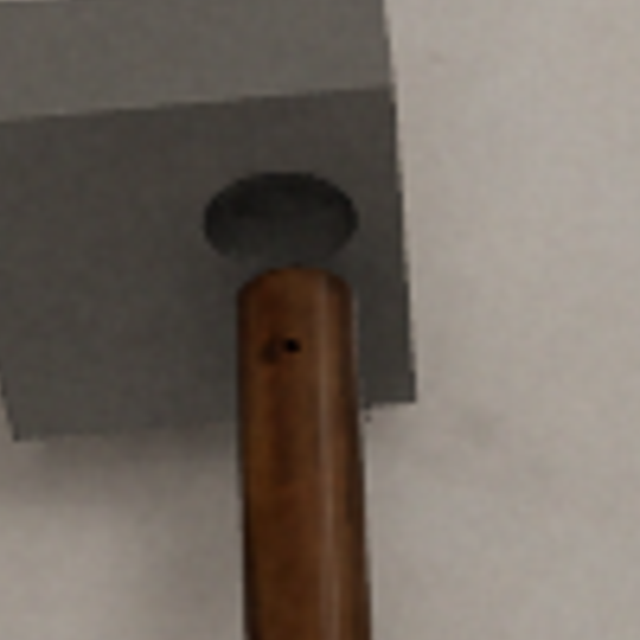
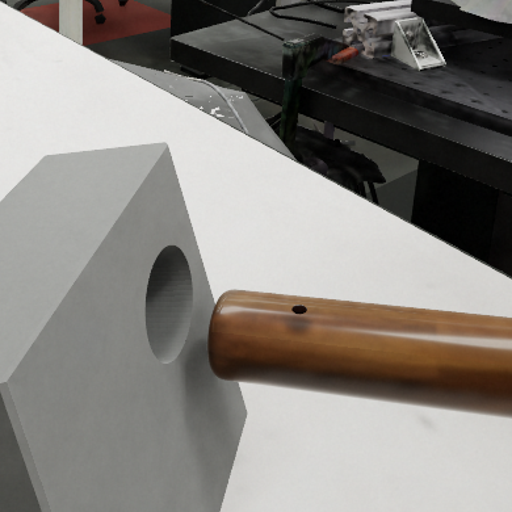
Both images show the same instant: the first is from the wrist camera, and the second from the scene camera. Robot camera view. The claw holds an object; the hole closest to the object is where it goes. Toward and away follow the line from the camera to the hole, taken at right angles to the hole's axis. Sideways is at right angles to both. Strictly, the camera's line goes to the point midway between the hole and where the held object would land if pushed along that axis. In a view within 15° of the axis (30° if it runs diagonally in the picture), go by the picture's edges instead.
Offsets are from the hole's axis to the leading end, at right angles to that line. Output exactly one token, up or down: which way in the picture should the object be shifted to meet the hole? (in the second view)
up
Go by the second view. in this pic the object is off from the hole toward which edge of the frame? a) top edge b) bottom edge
b
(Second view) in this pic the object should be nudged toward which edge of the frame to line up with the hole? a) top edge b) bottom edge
a
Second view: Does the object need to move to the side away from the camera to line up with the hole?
No
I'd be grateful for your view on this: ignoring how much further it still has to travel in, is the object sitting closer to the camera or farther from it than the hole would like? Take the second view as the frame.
farther
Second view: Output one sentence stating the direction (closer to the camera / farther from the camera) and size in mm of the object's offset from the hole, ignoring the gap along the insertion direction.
The object is 5.1 mm farther from the camera.
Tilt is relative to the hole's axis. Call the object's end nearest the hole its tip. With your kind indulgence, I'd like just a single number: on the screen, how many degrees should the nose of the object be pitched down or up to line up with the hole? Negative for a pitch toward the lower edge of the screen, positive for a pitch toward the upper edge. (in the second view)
-6°
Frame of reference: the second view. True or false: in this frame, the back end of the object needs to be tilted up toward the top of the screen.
True
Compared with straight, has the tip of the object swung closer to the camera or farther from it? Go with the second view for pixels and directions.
closer
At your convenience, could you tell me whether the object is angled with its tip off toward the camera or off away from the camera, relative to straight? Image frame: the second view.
Toward
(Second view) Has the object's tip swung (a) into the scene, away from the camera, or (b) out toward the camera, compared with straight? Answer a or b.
b
